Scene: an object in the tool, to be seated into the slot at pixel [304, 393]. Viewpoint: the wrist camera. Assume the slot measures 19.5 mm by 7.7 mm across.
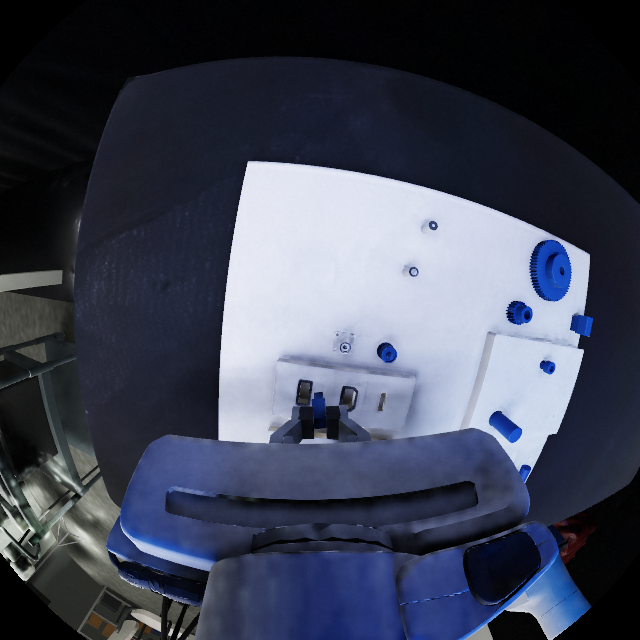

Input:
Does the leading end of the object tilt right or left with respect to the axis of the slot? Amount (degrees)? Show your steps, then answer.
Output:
Leading end at (320,401)
20 mm back along its center line: (320,417)
If it were straight, that would be at (319,414)
The difference has a component of 0.6 px right
At about 1.42 px/mm, that's 0.6 / 1.42 = 0.4 mm
Its tail end leans asin(0.4 / 20) = 1° that way, so its leading end points left
Answer: Left, 1°

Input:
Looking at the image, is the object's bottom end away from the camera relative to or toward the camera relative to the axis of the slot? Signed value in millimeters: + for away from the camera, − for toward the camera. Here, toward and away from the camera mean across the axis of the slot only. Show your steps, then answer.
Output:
Leading end at (320,401), slot at (304,393)
Gap along the axis ≈ 13.4 mm
Pushed straight in, it lands at (320,394)
Its miss has a component of 0.1 px away from the camera
Scale that way ≈ 1.11 px/mm
Offset = 0.1 / 1.11 = 0.1 mm
Answer: 0.1

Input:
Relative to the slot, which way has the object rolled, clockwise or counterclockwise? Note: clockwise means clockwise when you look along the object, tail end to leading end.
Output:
Counterclockwise

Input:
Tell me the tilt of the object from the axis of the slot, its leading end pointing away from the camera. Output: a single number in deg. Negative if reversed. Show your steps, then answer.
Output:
If it were straight, the object would be seen about 26° from end-on
It's seen about 35° from end-on
Its tail end leans 35 - 26 = 9° away from the camera, so its leading end points toward the camera
Answer: -9

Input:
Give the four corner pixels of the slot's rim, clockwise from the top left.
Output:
(300,381), (310,383), (307,404), (297,403)

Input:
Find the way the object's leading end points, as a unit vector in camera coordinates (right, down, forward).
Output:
[0.00, -0.30, 0.95]

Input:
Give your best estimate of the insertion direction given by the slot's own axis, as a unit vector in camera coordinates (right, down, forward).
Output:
[0.01, -0.14, 0.99]
